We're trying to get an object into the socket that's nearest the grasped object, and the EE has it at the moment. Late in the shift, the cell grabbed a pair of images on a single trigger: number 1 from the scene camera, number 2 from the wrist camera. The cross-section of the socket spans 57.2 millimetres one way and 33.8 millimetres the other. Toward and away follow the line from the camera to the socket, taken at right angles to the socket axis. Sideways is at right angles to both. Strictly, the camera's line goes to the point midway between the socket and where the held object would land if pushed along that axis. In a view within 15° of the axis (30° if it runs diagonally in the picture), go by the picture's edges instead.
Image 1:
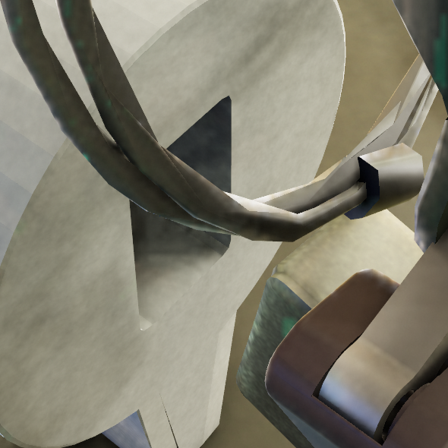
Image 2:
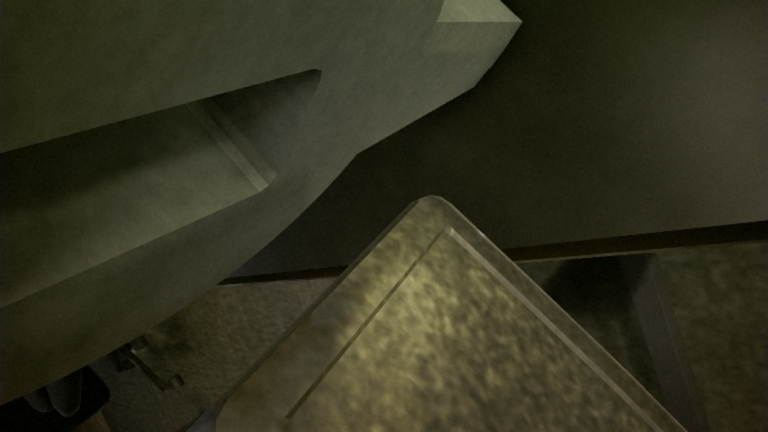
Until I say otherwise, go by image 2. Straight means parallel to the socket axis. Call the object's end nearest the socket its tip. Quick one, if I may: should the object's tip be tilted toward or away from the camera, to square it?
Away
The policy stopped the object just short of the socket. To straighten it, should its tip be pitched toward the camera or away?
Its tip should be pitched away from the camera.
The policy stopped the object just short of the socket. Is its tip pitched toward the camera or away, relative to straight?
Its tip is pitched toward the camera.
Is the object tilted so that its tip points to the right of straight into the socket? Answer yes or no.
no
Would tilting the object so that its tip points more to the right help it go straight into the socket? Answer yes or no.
yes
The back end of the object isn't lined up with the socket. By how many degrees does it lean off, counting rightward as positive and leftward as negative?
+5°
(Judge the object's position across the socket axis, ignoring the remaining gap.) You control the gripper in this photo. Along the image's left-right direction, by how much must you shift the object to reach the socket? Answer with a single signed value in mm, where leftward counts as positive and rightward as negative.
+3 mm
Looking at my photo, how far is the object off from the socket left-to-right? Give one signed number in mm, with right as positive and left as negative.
+3 mm
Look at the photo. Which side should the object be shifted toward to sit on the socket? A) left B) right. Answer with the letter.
A
